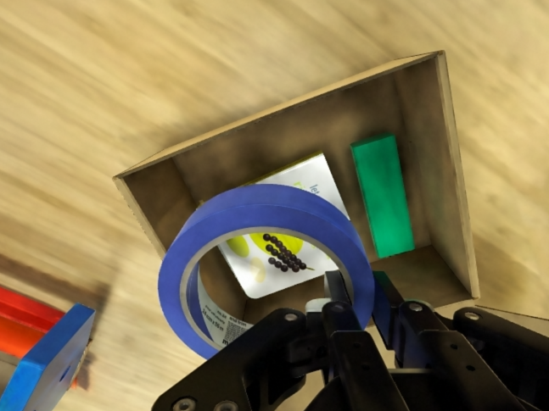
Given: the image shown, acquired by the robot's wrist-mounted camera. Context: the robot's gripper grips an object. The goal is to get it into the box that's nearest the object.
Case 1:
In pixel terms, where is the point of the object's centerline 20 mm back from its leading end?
[267, 297]

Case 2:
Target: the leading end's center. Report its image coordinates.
[270, 273]

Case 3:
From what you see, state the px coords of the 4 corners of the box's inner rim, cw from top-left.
[119, 175], [432, 54], [475, 305], [237, 370]

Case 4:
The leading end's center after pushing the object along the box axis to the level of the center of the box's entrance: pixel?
[272, 257]

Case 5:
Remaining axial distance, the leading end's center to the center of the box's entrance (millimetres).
17 mm

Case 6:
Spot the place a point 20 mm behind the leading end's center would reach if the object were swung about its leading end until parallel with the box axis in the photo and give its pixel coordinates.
[267, 295]

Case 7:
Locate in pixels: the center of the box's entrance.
[313, 246]

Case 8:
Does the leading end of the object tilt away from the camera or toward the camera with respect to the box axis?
Toward

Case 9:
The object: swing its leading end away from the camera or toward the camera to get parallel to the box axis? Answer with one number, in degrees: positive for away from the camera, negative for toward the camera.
2

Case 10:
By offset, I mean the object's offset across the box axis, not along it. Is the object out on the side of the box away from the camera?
Yes

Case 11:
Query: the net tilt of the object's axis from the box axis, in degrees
2°
